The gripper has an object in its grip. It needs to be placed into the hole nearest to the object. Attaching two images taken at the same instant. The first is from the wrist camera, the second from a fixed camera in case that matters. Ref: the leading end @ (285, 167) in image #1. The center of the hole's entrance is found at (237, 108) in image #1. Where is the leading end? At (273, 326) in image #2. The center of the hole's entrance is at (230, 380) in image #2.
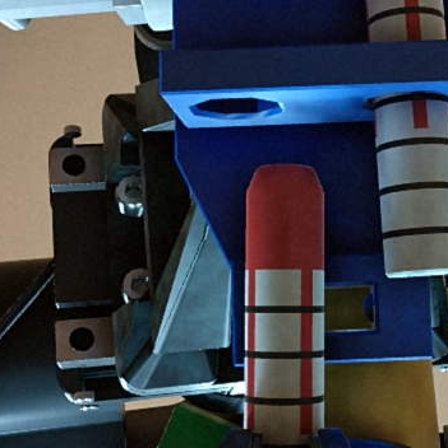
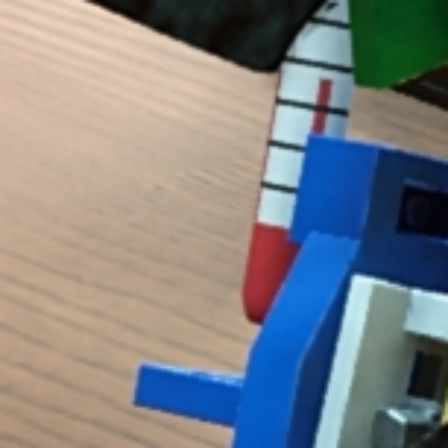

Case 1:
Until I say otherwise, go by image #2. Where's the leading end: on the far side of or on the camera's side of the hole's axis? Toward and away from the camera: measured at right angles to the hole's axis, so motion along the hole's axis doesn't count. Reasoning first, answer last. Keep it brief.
Image #2: leading end at (273, 326), hole at (230, 380)
Image #1: leading end at (285, 167), hole at (237, 108)
Let g be the gap along the axis, d the offset away from image #2's camera, and s the offset to the right in image #2
s ≈ 3.8 mm
In image #2 it looks 7.3 mm out along the axis: 1.0 g + 0.04 d = 7.3
In image #1 it looks 5.3 mm across the axis (right is positive): 0.71 d + 0.7 s = 5.3
Solving: g = 7.2 mm, d = 3.7 mm
=> Far side

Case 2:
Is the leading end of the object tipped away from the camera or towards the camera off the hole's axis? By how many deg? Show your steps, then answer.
If it were straight, the object would be seen about 89° from end-on
It's seen about 86° from end-on
Its back end leans 89 - 86 = 3° towards the camera, so its leading end points away from the camera
=> 3° away

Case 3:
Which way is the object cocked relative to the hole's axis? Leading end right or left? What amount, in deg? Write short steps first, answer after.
Leading end at (273, 326)
30 mm back along its center line: (317, 77)
If it were straight, that would be at (323, 78)
The difference has a component of 6.3 px left
At about 8.46 px/mm, that's 6.3 / 8.46 = 0.7 mm
Its back end leans asin(0.7 / 30) = 1° that way, so its leading end points right
=> 1° right
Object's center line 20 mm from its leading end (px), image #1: (284, 340)
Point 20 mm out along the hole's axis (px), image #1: (245, 279)
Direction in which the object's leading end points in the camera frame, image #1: [0.00, -1.00, 0.09]
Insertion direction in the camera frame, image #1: [-0.05, -0.99, 0.10]
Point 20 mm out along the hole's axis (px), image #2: (263, 213)
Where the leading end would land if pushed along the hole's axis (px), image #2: (262, 385)
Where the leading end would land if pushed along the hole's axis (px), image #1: (282, 107)

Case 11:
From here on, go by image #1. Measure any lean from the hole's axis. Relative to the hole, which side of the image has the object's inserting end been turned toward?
Right

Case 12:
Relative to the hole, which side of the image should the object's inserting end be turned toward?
Left
